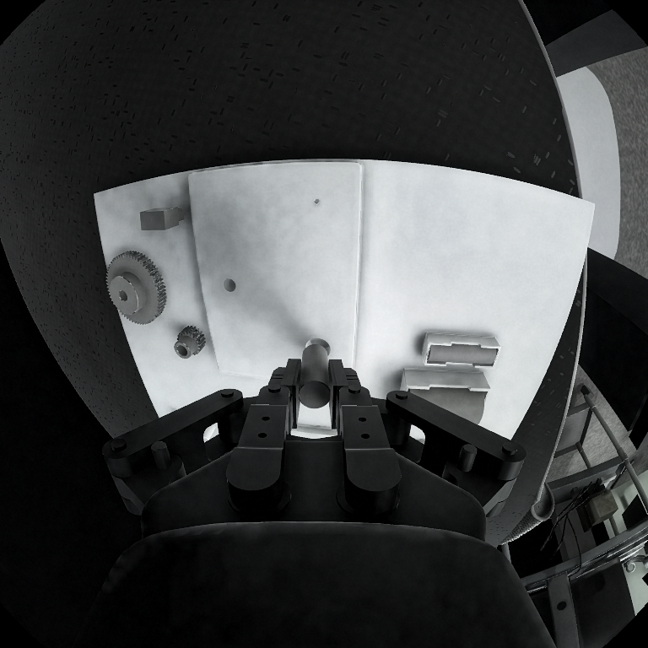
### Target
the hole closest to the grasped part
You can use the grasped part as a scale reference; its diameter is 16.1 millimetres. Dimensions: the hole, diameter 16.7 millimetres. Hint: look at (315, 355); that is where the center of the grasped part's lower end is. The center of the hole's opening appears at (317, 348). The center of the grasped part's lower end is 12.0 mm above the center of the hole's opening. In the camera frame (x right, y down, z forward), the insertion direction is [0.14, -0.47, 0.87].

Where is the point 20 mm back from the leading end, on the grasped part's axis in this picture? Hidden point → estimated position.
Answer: (314, 369)
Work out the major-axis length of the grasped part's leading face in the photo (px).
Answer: 25
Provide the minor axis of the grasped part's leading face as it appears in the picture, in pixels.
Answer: 23
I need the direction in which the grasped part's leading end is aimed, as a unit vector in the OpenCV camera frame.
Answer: [-0.02, -0.30, 0.95]
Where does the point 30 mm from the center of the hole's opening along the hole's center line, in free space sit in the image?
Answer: (309, 376)
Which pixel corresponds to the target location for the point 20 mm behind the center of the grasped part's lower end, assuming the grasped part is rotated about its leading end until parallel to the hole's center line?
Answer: (309, 374)
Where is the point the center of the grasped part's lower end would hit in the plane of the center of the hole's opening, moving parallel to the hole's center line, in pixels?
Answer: (317, 345)
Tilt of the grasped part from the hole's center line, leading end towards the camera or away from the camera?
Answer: Away
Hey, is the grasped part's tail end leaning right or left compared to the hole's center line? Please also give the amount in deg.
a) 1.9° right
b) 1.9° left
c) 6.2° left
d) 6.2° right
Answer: d
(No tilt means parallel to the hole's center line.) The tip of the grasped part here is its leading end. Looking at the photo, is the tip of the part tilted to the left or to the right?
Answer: To the left.
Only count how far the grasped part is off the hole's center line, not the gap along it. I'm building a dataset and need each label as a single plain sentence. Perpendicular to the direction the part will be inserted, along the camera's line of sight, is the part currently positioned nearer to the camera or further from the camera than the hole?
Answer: It is positioned nearer to the camera.
